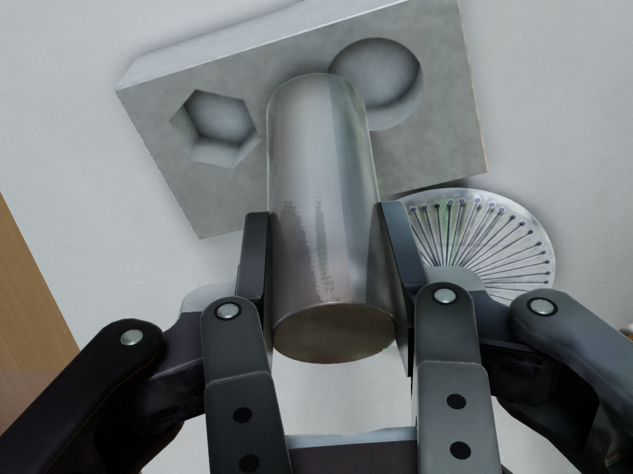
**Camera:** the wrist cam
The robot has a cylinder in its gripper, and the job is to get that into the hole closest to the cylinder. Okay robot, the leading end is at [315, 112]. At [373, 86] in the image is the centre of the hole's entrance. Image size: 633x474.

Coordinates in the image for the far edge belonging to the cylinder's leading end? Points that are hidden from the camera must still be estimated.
[315, 147]
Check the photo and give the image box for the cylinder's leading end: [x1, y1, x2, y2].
[266, 72, 364, 147]
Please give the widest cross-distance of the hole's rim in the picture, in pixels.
100 px
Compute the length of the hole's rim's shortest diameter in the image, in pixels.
93 px
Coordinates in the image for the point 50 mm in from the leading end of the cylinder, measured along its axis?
[326, 234]
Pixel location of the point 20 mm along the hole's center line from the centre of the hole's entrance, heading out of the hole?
[375, 113]
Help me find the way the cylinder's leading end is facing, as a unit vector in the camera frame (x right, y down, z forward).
[-0.06, -0.80, 0.59]
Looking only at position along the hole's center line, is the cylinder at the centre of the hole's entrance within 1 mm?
No
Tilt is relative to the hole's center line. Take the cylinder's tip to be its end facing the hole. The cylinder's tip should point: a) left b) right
b
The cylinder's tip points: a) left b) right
a
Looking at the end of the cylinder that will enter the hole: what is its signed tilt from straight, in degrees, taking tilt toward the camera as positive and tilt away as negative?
15.0°
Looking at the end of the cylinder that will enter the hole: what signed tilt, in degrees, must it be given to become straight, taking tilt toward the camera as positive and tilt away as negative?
-15.0°
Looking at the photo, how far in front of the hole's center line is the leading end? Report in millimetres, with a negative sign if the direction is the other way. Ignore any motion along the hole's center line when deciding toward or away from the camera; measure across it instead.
-4.2
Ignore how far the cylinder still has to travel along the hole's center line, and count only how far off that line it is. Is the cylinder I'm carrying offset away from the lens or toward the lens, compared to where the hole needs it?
It's offset away from the lens.
